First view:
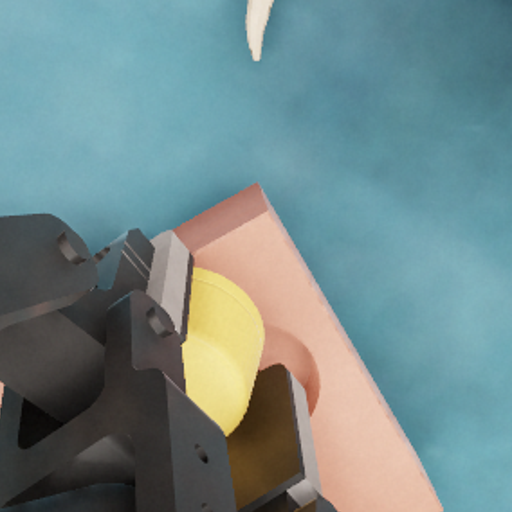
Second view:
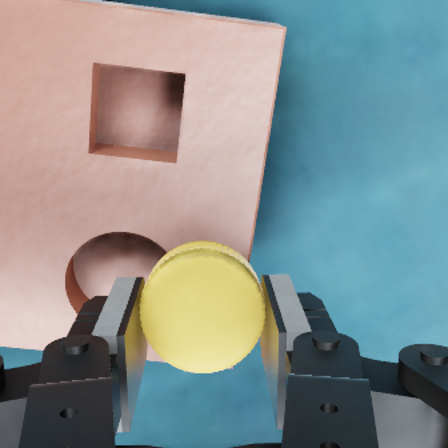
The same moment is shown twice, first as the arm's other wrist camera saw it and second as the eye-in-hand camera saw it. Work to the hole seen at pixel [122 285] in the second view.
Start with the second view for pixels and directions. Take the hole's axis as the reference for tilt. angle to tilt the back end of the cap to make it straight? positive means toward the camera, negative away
-17°

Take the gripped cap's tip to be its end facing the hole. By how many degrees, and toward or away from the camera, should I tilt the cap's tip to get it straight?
17 degrees, toward the camera.

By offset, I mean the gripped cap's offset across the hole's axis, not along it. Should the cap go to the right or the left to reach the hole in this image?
The left

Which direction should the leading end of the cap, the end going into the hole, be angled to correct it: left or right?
left

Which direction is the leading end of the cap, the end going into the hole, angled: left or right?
right
